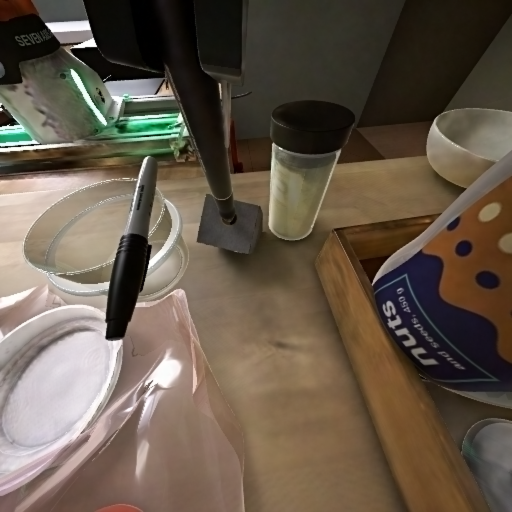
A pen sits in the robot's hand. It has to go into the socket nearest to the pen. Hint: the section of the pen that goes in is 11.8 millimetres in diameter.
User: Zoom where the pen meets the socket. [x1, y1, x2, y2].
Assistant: [170, 170, 270, 270]
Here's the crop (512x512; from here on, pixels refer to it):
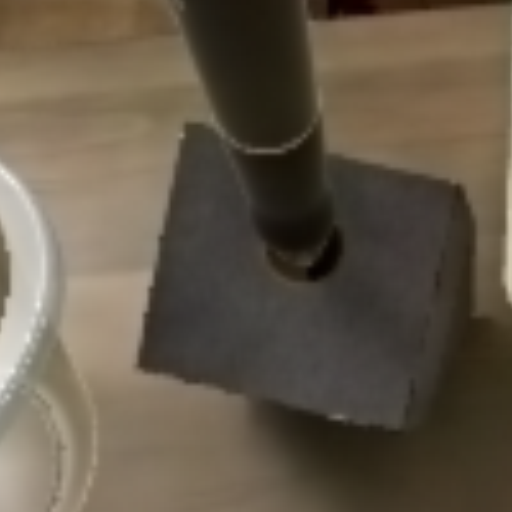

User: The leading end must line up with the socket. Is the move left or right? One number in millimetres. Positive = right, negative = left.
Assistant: -0.4

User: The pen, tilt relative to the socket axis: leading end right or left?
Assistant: Left

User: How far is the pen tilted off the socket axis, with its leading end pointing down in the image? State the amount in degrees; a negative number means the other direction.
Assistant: +11

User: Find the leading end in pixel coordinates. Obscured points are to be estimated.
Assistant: [305, 258]

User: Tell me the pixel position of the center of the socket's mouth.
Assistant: [303, 243]

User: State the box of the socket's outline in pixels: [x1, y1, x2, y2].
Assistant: [264, 203, 341, 283]

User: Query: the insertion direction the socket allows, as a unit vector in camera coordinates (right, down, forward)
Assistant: [0.09, -0.09, 0.99]

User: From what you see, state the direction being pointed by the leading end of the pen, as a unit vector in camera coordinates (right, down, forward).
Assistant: [-0.07, 0.11, 0.99]

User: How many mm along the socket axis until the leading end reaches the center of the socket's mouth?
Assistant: Can't tell exactly from this far: roughly 0 to 8 mm. A closer look would settle it.

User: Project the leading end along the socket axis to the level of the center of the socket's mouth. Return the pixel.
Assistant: [305, 259]
